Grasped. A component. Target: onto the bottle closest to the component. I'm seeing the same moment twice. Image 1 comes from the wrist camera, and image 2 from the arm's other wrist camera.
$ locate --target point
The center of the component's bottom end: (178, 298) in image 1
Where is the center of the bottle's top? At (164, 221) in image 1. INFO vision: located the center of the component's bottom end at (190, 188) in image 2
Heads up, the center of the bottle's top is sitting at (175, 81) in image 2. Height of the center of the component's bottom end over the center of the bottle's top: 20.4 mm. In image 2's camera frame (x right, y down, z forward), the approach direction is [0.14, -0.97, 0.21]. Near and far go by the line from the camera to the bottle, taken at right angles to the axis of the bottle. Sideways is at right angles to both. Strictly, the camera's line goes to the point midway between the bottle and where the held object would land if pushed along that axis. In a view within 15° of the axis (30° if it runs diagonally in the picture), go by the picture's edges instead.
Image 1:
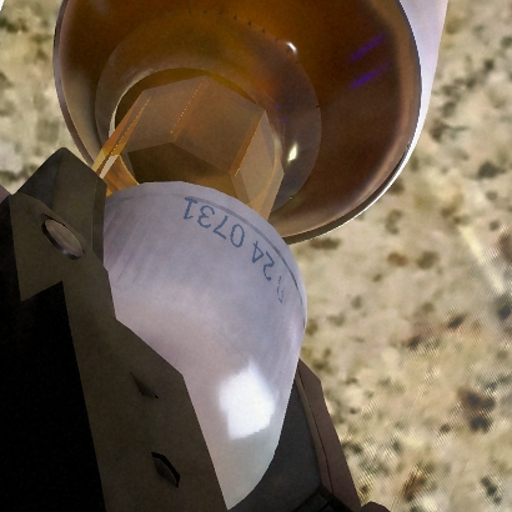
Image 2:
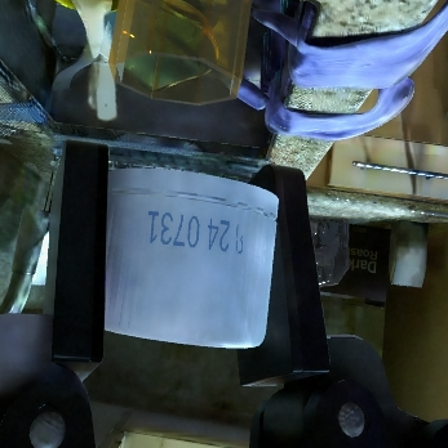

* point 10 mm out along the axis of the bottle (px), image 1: (146, 254)
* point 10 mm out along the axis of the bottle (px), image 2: (167, 132)
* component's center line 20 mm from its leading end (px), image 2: (175, 305)
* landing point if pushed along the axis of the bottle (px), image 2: (206, 80)
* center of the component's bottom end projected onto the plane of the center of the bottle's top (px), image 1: (212, 226)
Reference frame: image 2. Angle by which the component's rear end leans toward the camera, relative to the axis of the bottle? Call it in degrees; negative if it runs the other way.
-1
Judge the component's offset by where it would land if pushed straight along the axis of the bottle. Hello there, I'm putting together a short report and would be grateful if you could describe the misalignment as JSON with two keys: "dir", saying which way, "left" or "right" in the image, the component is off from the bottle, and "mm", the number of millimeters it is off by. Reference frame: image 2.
{"dir": "right", "mm": 5.6}
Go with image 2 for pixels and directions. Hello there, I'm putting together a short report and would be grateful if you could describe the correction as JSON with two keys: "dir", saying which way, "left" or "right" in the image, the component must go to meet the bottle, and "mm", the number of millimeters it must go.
{"dir": "left", "mm": 5.6}
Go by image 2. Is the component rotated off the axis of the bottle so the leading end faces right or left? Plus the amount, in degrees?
left, 1 degree
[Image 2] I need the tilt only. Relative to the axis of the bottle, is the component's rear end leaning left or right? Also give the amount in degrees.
right, 1 degree
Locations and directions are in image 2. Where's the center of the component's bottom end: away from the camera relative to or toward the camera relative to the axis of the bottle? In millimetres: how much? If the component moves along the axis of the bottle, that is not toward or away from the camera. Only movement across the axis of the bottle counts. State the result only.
toward, 3.1 mm
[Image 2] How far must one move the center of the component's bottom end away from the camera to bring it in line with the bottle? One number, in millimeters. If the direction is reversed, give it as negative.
+3.1
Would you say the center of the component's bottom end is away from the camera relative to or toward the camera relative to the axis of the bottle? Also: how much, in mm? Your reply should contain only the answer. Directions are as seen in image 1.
toward, 2.6 mm
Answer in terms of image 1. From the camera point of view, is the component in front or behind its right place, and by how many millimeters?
In front, 2.6 mm
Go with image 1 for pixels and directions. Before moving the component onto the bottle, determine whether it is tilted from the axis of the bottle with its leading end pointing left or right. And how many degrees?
left, 1 degree
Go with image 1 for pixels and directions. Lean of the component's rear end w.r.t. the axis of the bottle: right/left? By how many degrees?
right, 1 degree
